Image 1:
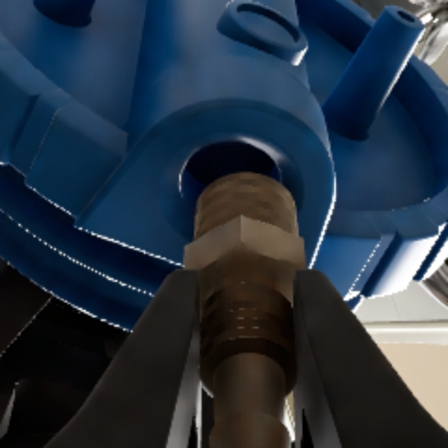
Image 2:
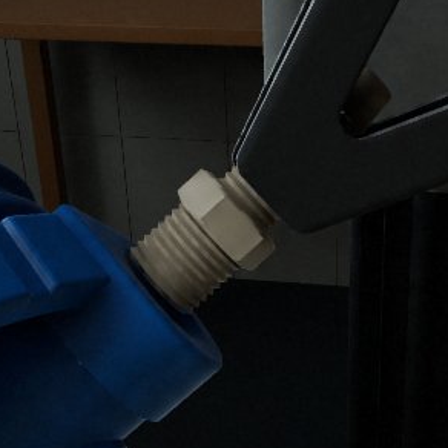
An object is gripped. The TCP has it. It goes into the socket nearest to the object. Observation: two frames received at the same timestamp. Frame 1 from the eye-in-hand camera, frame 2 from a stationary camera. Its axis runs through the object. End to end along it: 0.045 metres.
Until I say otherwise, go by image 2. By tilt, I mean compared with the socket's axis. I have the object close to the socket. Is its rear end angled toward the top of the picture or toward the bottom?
Top
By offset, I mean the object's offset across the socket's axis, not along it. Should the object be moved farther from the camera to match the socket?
Yes
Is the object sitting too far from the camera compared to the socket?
No
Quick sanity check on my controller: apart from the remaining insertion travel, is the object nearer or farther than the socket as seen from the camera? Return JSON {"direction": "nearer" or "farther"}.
{"direction": "nearer"}
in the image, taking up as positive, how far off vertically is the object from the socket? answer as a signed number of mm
+2.0 mm
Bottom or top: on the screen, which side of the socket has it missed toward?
top
